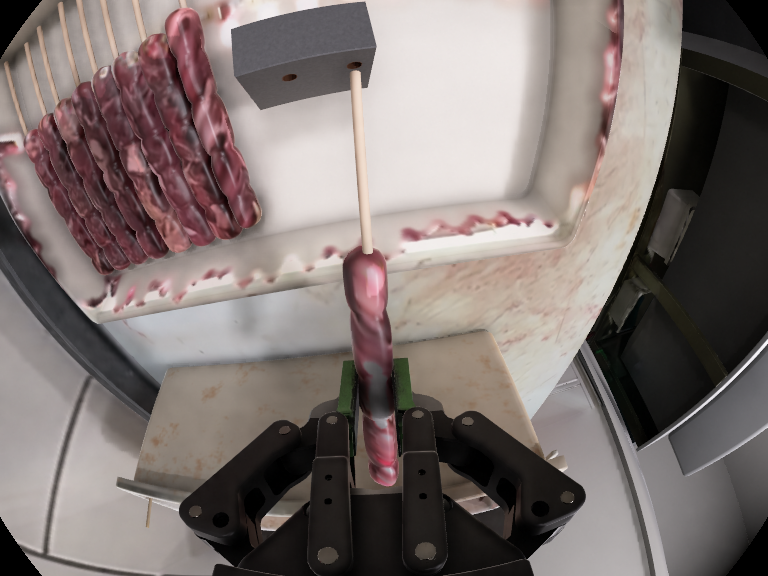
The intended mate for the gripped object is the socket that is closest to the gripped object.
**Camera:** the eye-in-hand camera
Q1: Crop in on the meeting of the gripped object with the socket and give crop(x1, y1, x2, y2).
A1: crop(310, 20, 410, 120)
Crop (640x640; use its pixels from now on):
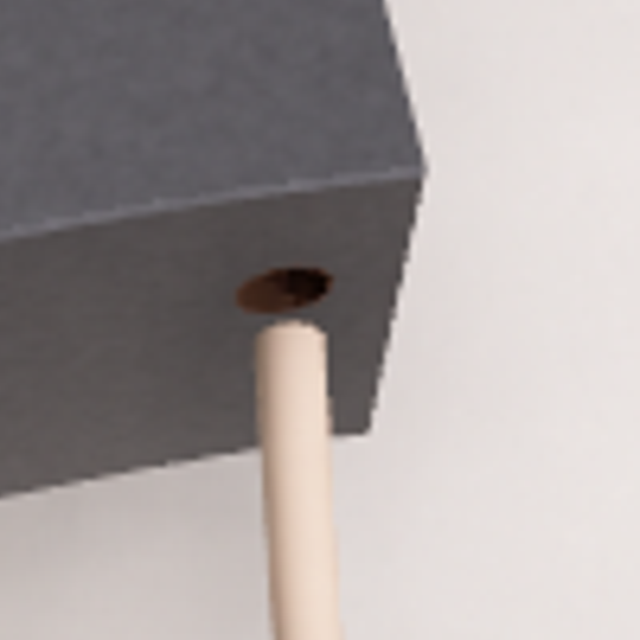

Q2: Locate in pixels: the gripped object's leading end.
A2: (287, 332)

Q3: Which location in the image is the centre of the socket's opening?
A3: (284, 290)

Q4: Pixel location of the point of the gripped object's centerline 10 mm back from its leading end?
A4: (297, 480)

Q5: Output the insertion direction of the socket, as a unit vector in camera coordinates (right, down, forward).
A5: [-0.19, -0.95, -0.24]

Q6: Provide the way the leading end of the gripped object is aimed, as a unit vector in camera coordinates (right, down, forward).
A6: [-0.06, -0.94, -0.33]

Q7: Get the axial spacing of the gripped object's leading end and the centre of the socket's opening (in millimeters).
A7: 3.1

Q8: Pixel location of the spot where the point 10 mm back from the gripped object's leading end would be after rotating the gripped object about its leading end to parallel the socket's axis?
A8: (317, 472)

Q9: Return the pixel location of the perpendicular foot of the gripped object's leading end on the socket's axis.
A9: (293, 332)

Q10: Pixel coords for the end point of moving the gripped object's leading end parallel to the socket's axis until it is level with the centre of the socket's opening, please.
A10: (278, 290)
